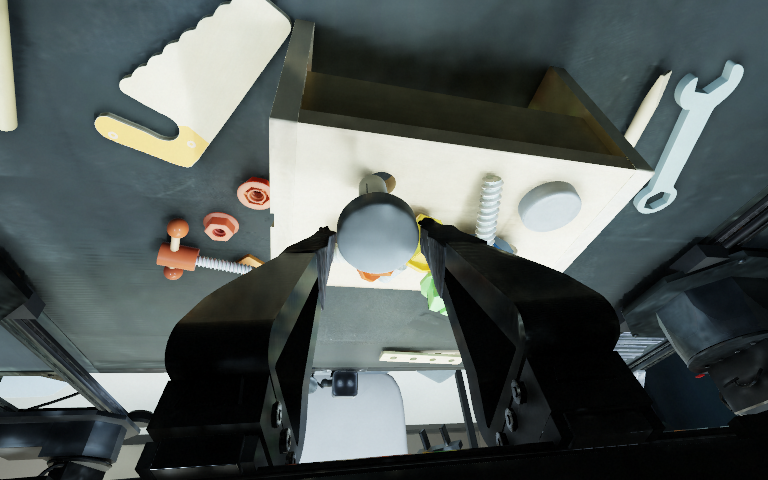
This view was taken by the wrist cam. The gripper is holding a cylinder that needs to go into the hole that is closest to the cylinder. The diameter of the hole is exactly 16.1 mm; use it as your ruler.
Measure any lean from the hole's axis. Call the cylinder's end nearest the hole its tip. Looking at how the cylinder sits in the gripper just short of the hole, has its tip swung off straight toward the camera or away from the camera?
Its tip has swung 19° away from the camera.
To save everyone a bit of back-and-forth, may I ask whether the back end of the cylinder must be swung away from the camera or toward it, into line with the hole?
Away
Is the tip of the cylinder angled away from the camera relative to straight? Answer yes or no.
yes
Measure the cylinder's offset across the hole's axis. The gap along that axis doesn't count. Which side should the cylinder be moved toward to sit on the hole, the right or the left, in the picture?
right
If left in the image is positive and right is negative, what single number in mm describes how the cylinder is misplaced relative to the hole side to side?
+4.5 mm
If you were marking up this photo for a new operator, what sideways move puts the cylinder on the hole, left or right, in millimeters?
Right, 4.5 mm
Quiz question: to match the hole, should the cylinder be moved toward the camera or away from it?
Away from it
